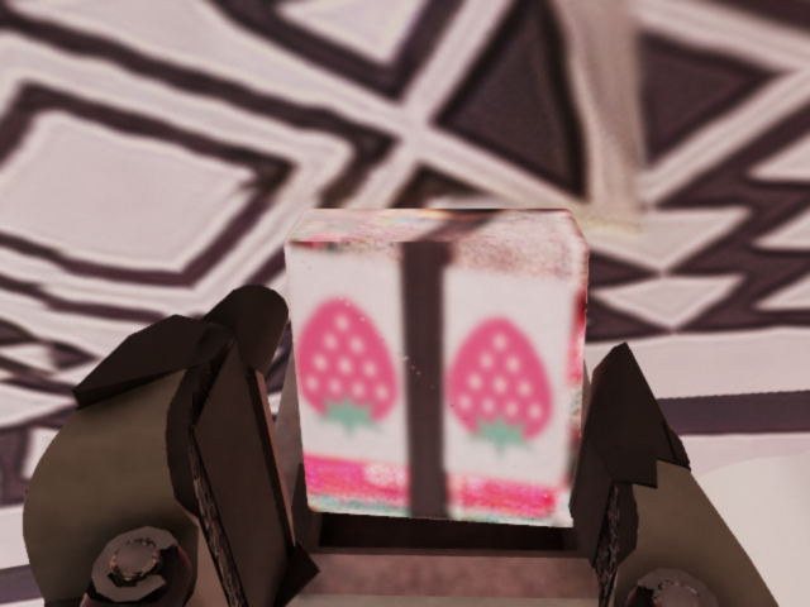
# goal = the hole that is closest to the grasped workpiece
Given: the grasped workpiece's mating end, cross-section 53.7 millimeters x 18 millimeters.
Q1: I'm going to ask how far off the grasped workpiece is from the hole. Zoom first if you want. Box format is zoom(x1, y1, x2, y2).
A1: zoom(180, 137, 650, 607)
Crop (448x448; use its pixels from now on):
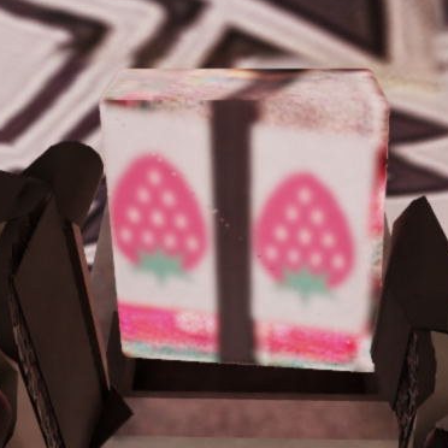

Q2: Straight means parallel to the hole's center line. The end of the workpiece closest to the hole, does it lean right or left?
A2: It leans left.

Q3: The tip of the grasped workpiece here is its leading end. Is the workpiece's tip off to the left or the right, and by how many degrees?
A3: The left, 2°

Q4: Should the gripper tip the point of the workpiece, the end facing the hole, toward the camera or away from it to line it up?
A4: Away from it

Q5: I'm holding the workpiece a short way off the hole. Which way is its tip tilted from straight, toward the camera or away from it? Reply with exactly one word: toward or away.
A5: toward

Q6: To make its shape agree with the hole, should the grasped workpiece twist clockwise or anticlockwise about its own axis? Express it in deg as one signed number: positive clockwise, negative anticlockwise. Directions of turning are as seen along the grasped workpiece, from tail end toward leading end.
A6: -2

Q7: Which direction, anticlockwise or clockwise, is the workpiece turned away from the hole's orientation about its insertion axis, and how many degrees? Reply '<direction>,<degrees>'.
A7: clockwise,2

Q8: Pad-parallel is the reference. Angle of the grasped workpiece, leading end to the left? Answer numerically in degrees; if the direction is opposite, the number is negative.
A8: 4
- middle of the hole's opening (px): (249, 353)
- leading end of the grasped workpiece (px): (248, 338)
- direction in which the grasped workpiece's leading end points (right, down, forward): [-0.03, 0.91, 0.41]
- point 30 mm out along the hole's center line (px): (251, 264)
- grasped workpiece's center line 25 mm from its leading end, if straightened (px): (250, 262)
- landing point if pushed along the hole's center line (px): (248, 353)
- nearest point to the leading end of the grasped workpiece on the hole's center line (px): (249, 338)
